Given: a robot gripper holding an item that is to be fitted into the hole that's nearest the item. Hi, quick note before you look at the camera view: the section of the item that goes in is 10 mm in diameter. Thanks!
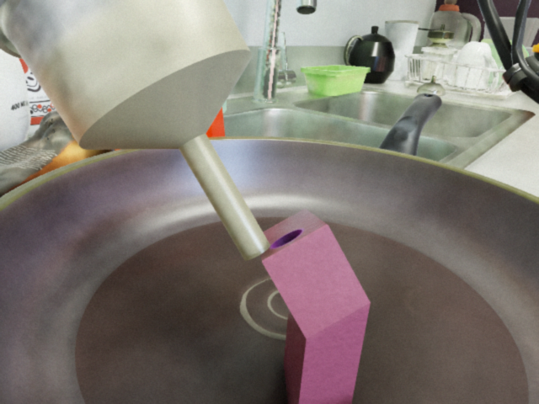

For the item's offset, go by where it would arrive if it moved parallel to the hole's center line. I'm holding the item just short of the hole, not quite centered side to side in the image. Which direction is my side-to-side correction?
Rightward.
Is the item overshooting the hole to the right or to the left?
left
